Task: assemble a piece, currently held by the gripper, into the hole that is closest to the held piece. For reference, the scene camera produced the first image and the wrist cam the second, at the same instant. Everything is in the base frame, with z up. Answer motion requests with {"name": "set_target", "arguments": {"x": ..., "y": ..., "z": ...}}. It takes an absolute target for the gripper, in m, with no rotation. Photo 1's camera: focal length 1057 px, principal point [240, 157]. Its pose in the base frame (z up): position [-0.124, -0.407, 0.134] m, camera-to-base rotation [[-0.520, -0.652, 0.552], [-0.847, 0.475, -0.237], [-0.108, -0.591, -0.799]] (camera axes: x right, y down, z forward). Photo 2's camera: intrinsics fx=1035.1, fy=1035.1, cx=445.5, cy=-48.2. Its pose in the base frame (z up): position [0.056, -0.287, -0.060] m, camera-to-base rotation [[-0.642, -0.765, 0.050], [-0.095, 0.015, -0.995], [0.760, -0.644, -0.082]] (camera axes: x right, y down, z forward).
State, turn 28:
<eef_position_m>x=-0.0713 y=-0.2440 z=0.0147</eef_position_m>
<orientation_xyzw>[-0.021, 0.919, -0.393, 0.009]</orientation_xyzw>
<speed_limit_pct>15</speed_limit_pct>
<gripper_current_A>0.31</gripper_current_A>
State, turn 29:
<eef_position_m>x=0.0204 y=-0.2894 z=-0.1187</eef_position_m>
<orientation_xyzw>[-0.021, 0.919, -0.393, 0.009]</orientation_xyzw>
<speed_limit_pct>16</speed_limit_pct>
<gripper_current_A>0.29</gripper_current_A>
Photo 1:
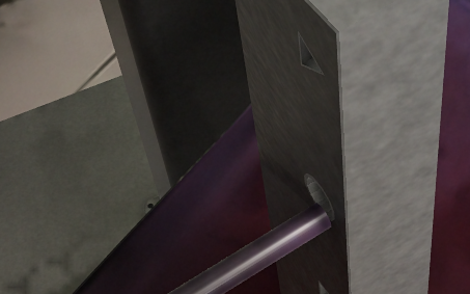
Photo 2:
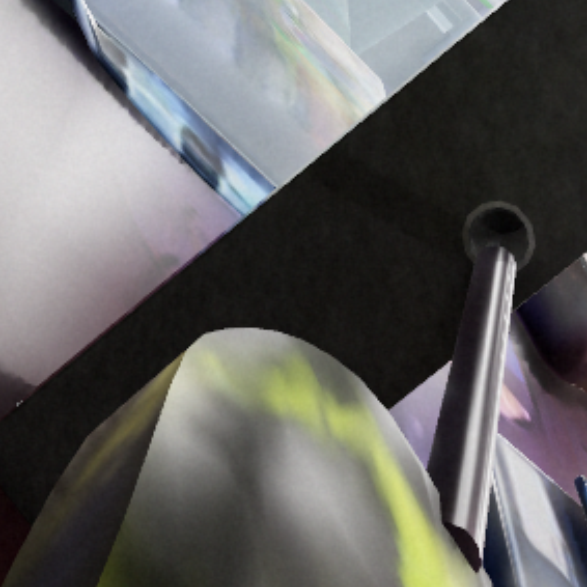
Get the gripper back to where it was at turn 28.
{"name": "set_target", "arguments": {"x": -0.0713, "y": -0.2440, "z": 0.0147}}
